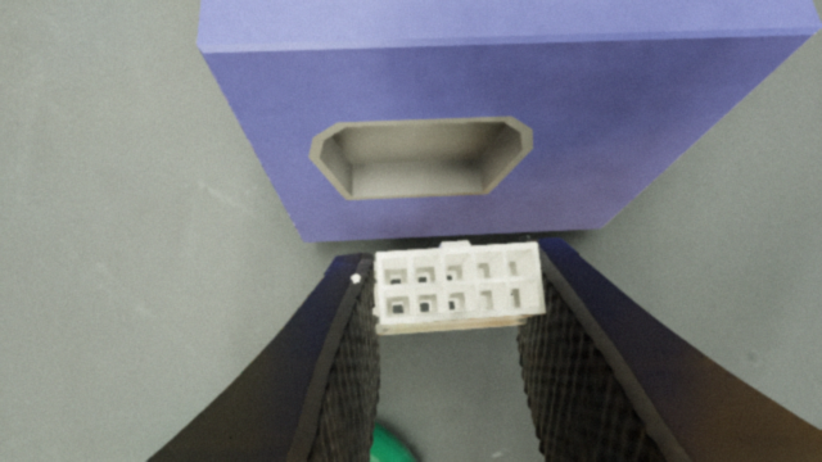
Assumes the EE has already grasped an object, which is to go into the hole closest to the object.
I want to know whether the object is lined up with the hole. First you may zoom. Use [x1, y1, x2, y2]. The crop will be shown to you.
[240, 0, 650, 410]
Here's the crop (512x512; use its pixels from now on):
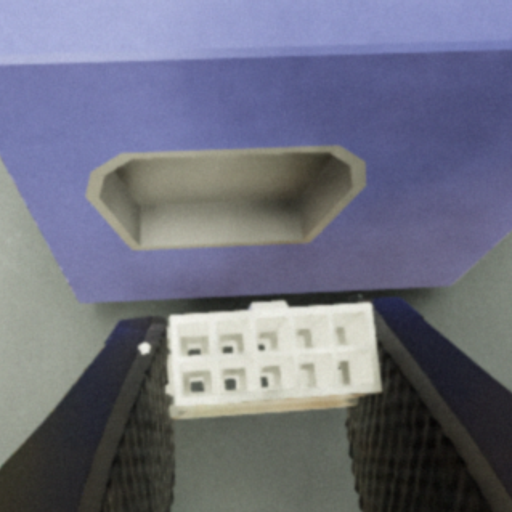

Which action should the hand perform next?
Tilt the object's tail end 7° closer to the camera, pivoting on its leading end. Move the object 3.2 mm left. Then push it straight in.

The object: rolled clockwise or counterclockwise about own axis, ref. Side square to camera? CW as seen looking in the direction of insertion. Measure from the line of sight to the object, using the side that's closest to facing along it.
Clockwise

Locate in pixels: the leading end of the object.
x=259, y=316

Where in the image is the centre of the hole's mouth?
x=225, y=205

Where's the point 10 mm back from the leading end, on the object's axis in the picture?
x=265, y=396

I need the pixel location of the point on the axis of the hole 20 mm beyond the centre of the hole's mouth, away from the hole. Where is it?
x=235, y=349

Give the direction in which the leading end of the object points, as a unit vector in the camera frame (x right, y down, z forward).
[-0.07, -0.98, 0.21]

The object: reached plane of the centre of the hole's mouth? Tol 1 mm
No

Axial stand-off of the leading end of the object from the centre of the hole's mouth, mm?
16.0 mm

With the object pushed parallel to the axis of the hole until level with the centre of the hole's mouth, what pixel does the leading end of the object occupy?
x=249, y=203

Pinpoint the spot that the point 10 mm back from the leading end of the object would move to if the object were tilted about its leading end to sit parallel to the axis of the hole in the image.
x=265, y=395
